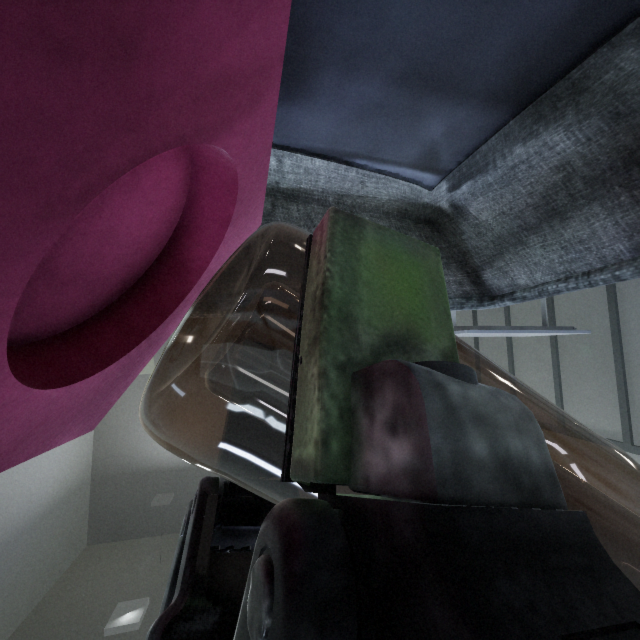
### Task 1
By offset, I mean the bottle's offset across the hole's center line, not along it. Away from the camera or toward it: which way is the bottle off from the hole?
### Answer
away

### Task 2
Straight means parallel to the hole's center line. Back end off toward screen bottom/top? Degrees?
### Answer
Toward screen top, 3°

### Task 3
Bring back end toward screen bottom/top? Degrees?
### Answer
Toward screen bottom, 3°

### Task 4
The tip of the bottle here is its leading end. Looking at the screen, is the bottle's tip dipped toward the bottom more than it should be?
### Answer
Yes
